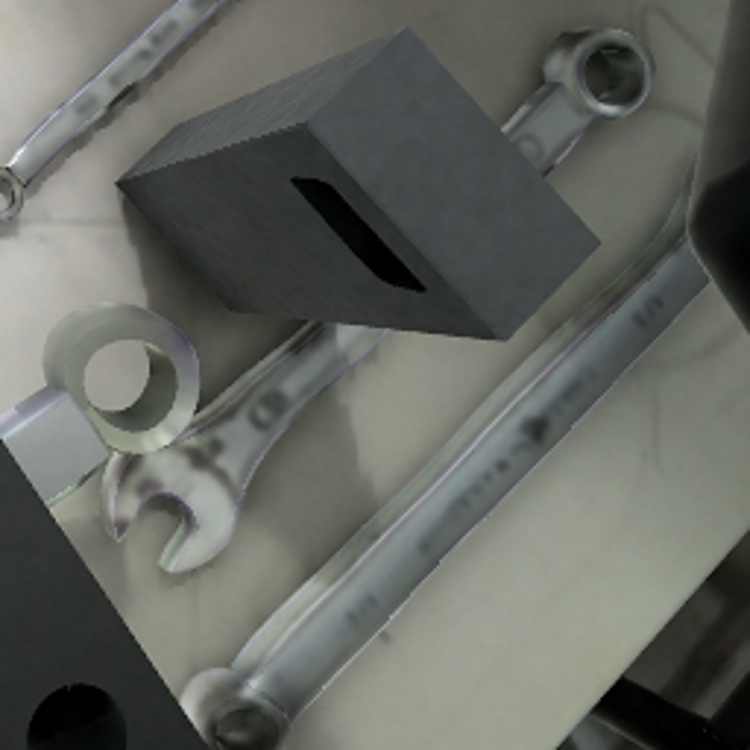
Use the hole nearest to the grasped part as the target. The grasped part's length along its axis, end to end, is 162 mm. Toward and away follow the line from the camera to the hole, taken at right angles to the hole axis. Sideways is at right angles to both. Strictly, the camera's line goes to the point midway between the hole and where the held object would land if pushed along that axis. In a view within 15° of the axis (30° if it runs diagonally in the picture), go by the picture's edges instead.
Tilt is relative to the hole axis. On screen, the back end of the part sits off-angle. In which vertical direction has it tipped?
Up
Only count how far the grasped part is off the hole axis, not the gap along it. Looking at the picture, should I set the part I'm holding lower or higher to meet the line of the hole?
lower
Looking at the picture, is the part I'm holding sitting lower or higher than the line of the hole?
higher
